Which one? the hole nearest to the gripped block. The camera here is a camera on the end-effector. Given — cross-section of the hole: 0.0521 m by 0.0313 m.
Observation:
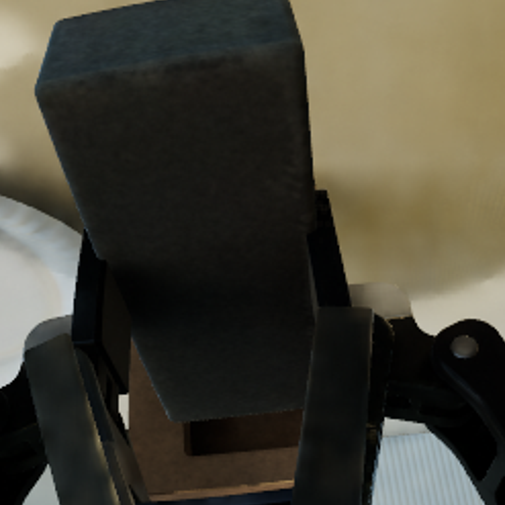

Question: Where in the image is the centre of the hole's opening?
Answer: (253, 411)
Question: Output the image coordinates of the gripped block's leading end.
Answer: (244, 380)
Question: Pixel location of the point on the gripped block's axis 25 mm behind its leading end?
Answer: (233, 335)
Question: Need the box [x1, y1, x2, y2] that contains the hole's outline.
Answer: [181, 365, 331, 458]
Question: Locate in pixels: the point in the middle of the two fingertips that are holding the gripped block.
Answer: (210, 224)
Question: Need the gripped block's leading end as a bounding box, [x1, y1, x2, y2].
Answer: [169, 334, 325, 427]
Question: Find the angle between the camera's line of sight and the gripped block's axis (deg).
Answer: 32
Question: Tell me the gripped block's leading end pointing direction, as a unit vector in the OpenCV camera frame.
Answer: [0.10, 0.62, 0.78]
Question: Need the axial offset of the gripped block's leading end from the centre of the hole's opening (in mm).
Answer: 28.7
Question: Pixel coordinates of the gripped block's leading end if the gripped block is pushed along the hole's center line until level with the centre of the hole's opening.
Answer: (252, 417)
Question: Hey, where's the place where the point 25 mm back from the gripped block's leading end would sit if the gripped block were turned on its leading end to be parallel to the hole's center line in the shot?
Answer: (235, 339)
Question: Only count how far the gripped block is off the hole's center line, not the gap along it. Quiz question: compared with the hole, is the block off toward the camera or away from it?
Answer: Toward it
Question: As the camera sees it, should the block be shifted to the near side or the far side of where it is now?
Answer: the far side
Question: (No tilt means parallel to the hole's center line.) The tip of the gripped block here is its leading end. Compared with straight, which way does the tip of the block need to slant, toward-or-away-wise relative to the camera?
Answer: Away from the camera
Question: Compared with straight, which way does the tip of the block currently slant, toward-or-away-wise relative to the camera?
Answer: Toward the camera
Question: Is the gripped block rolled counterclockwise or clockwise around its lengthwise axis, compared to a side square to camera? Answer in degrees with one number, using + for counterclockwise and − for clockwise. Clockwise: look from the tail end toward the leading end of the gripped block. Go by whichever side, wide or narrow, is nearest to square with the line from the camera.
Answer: -6
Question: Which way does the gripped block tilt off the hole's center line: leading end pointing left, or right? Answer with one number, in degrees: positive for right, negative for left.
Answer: 0
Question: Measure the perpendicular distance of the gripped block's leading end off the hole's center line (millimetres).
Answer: 2.5
